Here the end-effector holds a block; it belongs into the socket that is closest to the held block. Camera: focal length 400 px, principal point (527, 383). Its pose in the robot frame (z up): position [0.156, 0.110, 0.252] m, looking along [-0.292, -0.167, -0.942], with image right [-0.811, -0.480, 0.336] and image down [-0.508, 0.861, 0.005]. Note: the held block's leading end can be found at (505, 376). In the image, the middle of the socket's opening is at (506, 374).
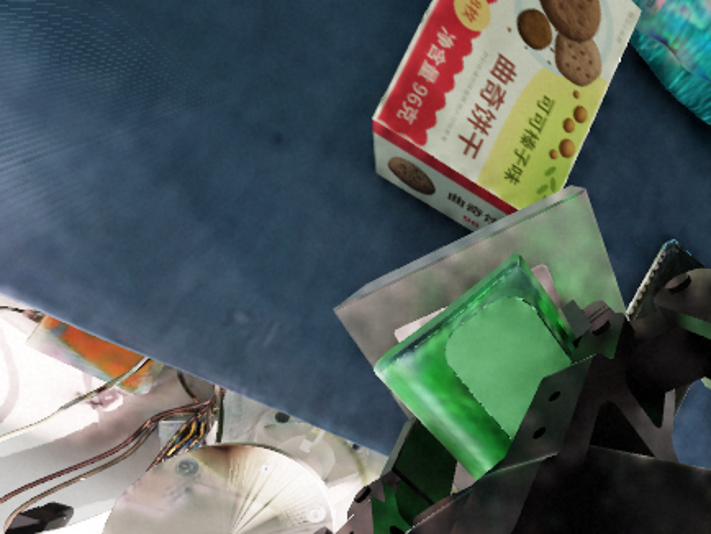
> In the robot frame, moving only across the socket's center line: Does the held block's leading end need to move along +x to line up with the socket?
No
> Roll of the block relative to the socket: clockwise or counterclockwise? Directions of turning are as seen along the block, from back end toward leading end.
Counterclockwise
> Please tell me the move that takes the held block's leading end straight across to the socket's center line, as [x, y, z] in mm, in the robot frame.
[-3.1, 3.8, -2.4]
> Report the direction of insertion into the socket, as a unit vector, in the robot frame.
[0.00, -0.53, -0.85]
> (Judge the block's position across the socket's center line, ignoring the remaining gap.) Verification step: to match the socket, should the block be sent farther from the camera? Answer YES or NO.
YES
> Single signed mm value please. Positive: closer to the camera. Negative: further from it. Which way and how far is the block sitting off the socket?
5.5
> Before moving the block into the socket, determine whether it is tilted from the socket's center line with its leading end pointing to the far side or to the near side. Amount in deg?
6.7° to the far side
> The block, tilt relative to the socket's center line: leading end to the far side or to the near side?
Far side
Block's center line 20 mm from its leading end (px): (502, 396)
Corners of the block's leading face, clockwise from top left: (384, 353), (517, 250), (620, 397), (495, 477)
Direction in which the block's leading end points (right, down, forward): [-0.01, -0.36, 0.93]
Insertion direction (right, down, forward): [-0.03, -0.46, 0.89]
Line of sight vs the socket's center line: 26.4°
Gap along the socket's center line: 12.5 mm
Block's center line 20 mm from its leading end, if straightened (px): (504, 402)
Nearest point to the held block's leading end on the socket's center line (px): (505, 388)
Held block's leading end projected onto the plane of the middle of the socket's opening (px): (506, 362)
